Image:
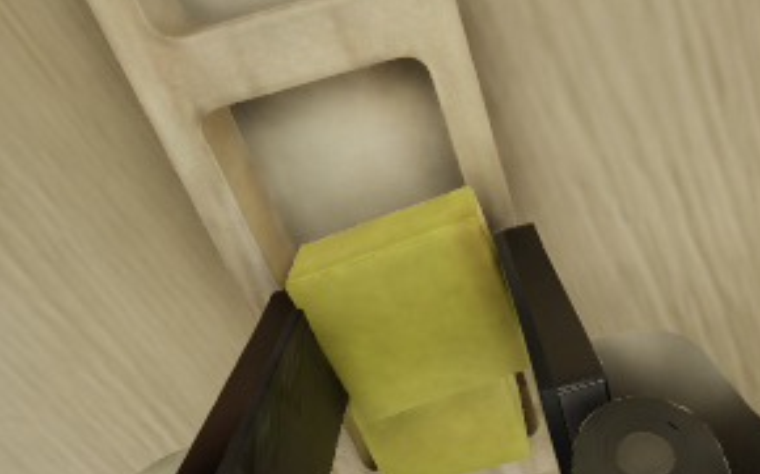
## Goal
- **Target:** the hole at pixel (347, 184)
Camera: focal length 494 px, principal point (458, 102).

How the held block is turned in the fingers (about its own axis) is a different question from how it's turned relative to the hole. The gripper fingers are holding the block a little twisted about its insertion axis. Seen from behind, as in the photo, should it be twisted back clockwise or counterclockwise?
Clockwise
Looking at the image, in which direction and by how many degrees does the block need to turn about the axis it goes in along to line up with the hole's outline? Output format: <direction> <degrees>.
clockwise 5
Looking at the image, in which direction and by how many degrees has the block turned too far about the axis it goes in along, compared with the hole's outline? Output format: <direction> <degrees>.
counterclockwise 5
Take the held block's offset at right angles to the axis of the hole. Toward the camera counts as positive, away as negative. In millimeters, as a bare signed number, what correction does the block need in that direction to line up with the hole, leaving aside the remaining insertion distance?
15.5
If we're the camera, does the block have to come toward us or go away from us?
toward us
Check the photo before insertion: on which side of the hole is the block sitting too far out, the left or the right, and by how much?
The right, 15.1 mm
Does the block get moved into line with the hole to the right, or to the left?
left
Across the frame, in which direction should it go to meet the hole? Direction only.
left
